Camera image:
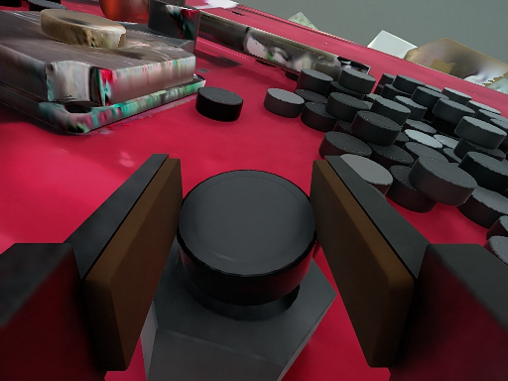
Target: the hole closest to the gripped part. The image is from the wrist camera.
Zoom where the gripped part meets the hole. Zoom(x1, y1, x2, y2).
zoom(130, 171, 340, 381)
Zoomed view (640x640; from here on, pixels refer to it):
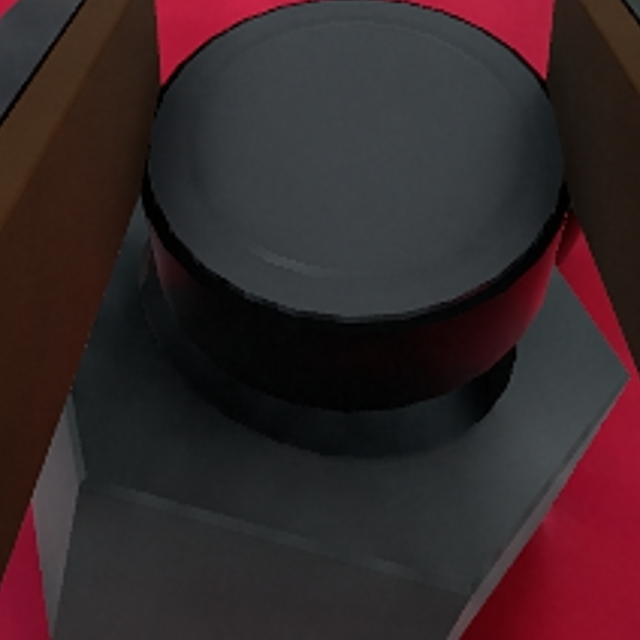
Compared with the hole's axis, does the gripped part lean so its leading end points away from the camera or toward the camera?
Away
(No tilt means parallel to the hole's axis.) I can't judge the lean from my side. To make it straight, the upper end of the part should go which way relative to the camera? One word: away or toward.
away
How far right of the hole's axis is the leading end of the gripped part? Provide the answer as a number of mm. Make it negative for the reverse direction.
0.3
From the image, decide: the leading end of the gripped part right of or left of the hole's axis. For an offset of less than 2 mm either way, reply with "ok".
ok
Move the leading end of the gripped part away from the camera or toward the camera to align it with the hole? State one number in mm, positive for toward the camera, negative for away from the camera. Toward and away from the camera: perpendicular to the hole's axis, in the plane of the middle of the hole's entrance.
0.3
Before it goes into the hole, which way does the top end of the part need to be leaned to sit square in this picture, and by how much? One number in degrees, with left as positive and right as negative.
-10°
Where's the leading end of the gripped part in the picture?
[355, 237]
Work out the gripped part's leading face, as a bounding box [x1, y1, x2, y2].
[162, 97, 546, 420]
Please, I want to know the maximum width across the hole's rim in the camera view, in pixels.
389 px
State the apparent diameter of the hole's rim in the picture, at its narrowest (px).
283 px
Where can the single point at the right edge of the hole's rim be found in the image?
[517, 350]
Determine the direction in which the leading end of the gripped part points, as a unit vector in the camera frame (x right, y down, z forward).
[-0.03, 0.71, 0.70]
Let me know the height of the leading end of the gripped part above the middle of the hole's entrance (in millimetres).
6.2 mm
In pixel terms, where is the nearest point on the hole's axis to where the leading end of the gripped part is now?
[351, 238]
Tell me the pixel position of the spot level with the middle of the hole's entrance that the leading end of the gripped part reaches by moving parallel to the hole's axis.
[338, 284]
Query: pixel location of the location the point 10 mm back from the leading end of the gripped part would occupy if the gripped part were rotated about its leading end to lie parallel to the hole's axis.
[384, 151]
